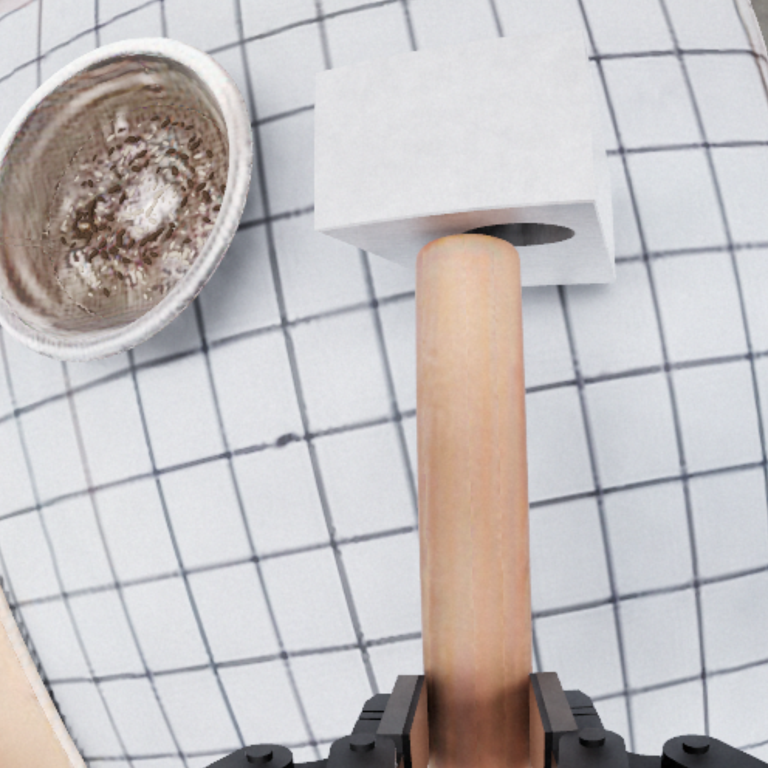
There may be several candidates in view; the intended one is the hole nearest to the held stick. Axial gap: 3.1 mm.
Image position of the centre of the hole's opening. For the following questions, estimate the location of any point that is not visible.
(517, 235)
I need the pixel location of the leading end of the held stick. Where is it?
(466, 249)
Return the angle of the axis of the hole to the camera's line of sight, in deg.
77°
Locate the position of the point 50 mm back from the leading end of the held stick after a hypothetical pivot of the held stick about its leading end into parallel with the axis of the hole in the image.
(473, 436)
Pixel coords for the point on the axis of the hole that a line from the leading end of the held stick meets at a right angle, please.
(517, 246)
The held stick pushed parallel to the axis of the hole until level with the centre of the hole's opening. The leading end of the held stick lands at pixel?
(466, 238)
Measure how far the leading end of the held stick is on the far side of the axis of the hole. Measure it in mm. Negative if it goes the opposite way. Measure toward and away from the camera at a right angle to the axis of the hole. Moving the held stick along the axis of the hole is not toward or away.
+1
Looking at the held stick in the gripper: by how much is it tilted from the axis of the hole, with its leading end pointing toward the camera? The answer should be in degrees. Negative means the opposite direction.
-13
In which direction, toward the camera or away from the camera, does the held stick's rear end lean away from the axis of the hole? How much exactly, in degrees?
toward, 13°
